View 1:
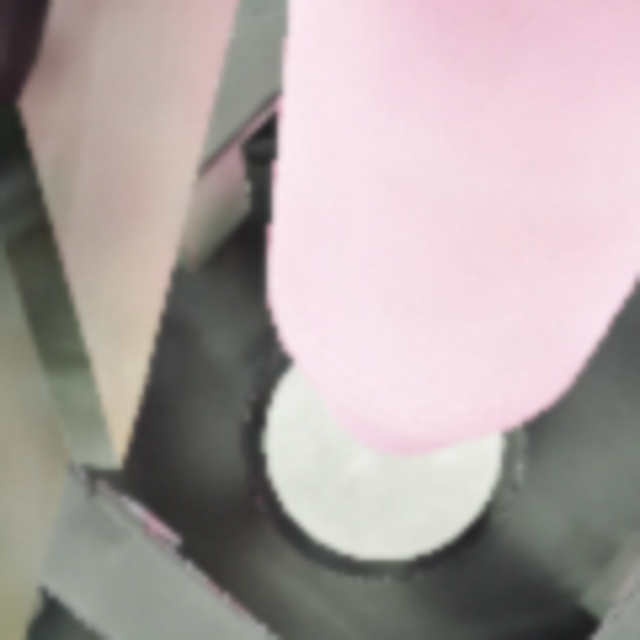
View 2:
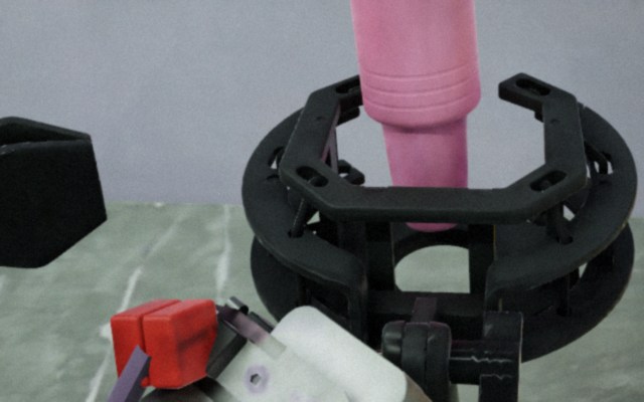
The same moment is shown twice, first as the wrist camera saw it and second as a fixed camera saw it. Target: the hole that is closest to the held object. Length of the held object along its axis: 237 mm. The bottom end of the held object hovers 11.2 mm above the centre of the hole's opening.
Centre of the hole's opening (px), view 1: (382, 439)
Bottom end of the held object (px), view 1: (401, 386)
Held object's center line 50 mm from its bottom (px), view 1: (453, 230)
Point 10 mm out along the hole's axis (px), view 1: (386, 431)
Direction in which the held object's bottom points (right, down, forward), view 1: [-0.12, 0.32, 0.94]
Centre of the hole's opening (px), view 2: (440, 262)
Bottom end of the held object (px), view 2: (434, 220)
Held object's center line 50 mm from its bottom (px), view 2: (417, 53)
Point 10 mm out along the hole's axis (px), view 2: (440, 233)
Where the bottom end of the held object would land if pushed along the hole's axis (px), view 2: (435, 252)
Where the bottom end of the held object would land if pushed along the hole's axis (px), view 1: (395, 396)
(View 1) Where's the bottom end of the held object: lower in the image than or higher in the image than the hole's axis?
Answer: Higher
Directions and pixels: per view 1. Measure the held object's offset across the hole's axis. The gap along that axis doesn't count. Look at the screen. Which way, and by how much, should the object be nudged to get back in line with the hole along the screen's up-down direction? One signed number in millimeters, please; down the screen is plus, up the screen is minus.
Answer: +4.9 mm
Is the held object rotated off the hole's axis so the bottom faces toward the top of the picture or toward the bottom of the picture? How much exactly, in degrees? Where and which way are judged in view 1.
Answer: Down, 10 deg
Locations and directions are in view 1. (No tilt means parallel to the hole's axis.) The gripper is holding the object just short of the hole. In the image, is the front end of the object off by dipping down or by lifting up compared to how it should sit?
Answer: down
